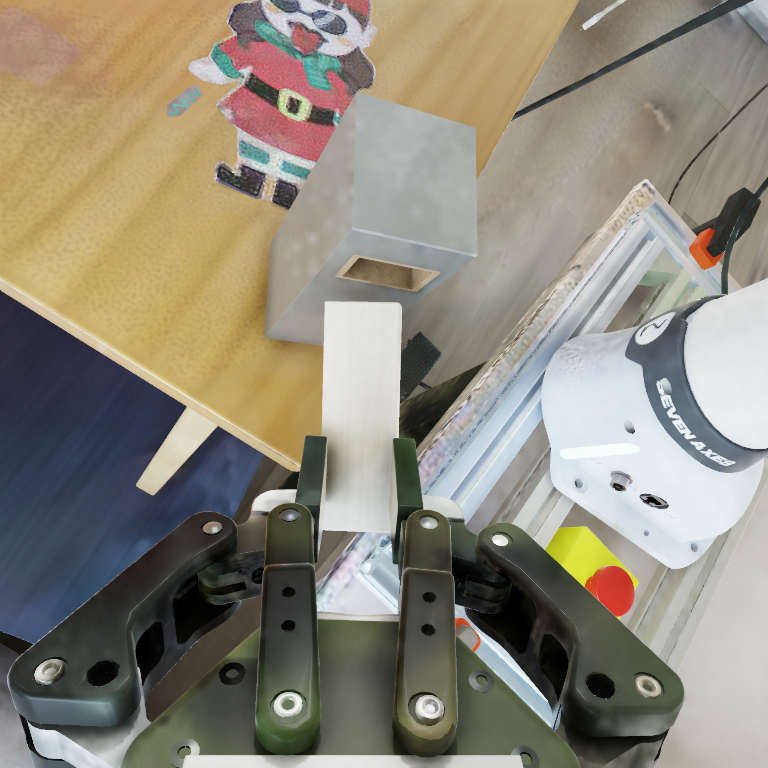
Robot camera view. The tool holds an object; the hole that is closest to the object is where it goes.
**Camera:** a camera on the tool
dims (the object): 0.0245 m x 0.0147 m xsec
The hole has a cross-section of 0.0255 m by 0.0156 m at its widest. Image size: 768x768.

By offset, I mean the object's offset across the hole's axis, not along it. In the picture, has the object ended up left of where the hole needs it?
Yes
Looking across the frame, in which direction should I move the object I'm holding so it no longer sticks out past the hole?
To the right.
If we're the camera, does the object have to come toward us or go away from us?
toward us
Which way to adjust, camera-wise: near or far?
Near.
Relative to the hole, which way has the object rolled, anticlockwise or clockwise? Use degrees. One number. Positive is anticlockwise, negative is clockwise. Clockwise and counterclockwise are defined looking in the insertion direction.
27
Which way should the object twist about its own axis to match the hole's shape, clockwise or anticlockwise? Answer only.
Clockwise
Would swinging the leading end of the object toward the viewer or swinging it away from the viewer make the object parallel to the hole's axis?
Away
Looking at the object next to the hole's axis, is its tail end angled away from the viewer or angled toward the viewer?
Away
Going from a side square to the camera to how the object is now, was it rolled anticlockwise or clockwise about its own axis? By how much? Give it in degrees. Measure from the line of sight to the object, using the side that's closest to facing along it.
Anticlockwise, 6 deg
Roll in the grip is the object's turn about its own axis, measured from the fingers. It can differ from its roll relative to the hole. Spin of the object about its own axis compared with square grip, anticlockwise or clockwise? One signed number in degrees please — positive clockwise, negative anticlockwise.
-8
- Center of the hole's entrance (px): (387, 274)
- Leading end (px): (364, 303)
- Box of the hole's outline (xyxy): [342, 257, 433, 289]
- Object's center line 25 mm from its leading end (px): (362, 378)
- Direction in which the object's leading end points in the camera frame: [0.03, -1.00, -0.03]
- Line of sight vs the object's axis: 85 deg
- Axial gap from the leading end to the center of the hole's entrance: 7.4 mm
